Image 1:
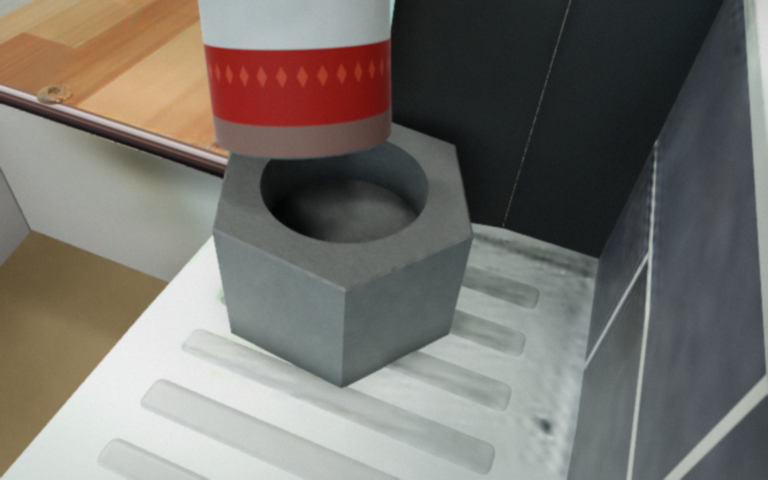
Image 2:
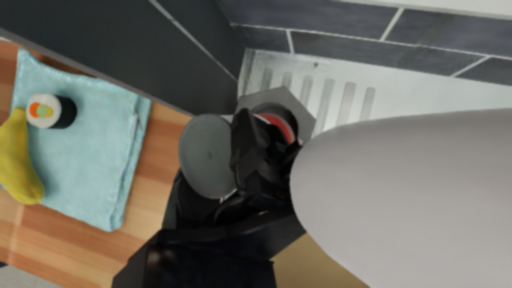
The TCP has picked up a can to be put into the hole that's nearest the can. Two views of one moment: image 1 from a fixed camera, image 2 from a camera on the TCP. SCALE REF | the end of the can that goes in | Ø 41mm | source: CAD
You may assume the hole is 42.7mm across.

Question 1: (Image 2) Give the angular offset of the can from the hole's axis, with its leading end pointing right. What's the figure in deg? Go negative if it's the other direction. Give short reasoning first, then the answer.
Leading end at [268, 143]
50 mm back along its center line: [222, 153]
If it were straight, that would be at [253, 140]
The difference has a component of 32.5 px left
At about 1.84 px/mm, that's 32.5 / 1.84 = 17.7 mm
Its rear end leans asin(17.7 / 50) = 21° that way, so its leading end points right
Answer: 21

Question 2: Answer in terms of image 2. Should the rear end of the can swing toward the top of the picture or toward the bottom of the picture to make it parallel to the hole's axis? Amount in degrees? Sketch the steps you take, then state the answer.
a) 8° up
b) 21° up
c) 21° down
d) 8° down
Leading end at [268, 143]
50 mm back along its center line: [222, 153]
If it were straight, that would be at [253, 140]
The difference has a component of 12.8 px toward the bottom of the picture
At about 1.91 px/mm, that's 12.8 / 1.91 = 6.7 mm
Its rear end leans asin(6.7 / 50) = 8° that way, so its leading end points toward the top of the picture
Answer: a

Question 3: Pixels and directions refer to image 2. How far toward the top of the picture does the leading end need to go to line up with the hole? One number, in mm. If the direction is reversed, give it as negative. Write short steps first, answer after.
Leading end at [268, 143], hole at [269, 130]
Gap along the axis ≈ 14.0 mm
Pushed straight in, it lands at [271, 143]
Its miss has a component of 13.0 px toward the bottom of the picture
Scale that way ≈ 1.34 px/mm
Offset = 13.0 / 1.34 = 9.7 mm
Answer: 9.7

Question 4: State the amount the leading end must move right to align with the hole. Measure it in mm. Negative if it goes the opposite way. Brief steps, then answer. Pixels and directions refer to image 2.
Leading end at [268, 143], hole at [269, 130]
Gap along the axis ≈ 14.0 mm
Pushed straight in, it lands at [271, 143]
Its miss has a component of 2.3 px right
Scale that way ≈ 1.32 px/mm
Offset = 2.3 / 1.32 = 1.7 mm
Answer: -1.7
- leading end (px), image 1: [305, 135]
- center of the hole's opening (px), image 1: [345, 182]
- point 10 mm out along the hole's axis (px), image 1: [346, 151]
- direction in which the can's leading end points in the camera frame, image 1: [0.01, 0.91, 0.41]
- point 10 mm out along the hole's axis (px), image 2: [267, 129]
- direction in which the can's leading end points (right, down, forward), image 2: [0.54, -0.11, 0.84]
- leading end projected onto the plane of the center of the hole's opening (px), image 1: [306, 181]
